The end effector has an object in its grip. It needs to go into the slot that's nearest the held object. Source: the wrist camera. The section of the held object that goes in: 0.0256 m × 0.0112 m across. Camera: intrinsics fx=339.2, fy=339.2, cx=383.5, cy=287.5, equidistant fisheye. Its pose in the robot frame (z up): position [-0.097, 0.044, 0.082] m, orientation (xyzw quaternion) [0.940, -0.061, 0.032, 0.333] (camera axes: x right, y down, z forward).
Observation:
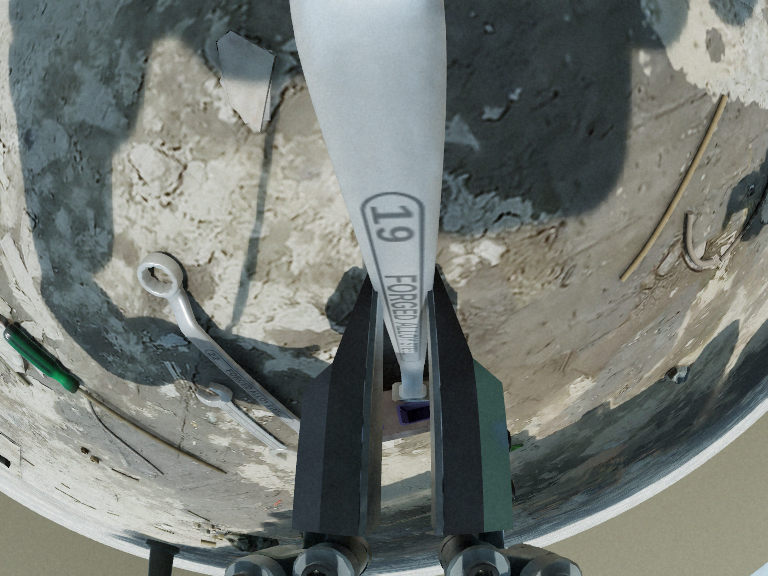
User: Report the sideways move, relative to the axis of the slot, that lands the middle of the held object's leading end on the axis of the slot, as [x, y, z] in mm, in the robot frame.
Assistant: [-0.1, -3.2, 8.2]
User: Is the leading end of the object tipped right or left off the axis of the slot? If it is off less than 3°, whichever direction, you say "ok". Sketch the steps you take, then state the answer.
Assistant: Leading end at (413, 393)
50 mm back along its center line: (412, 385)
If it were straight, that would be at (397, 377)
The difference has a component of 14.3 px right
At about 1.9 px/mm, that's 14.3 / 1.9 = 7.5 mm
Its tail end leans asin(7.5 / 50) = 9° that way, so its leading end points left
=> left
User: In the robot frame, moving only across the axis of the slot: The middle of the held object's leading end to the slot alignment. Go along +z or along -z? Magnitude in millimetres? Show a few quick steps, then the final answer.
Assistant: Move right ≈ 1.1 mm, along [0.97, 0.13, 0.19]
Move toward the bottom of the picture ≈ 8.7 mm, along [-0.13, -0.38, 0.92]
z: 1.1 × 0.19 + 8.7 × 0.92 = 8.2 mm
=> 8.2 mm +z
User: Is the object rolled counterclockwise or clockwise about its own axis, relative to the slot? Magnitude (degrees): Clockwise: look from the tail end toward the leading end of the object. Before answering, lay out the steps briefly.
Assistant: Across its leading end, its midline runs from (404, 393) to (422, 393)
Matched to the slot, that would run from (404, 395) to (421, 391)
So it's rolled about 13° clockwise
=> 13° clockwise
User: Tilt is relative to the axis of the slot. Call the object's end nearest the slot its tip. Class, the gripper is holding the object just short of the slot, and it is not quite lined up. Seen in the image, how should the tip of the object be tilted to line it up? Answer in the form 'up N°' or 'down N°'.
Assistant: down 6°
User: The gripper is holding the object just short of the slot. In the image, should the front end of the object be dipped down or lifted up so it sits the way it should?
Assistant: down
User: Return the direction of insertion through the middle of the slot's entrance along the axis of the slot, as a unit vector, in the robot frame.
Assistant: [0.20, -0.91, -0.35]
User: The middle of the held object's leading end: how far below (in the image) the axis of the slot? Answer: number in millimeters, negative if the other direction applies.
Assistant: -8.7
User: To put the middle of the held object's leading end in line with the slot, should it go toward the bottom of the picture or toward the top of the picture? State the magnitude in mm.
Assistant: 8.7 mm down
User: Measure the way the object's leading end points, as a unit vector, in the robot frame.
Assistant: [0.06, -0.88, -0.47]
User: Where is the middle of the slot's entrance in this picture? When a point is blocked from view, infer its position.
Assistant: (419, 410)
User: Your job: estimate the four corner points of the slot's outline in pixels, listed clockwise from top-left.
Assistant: (398, 406), (436, 396), (441, 414), (402, 424)
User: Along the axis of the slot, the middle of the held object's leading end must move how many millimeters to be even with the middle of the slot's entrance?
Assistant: Unclear when looking along the axis: probably 16 to 42 mm. A side view would settle it.
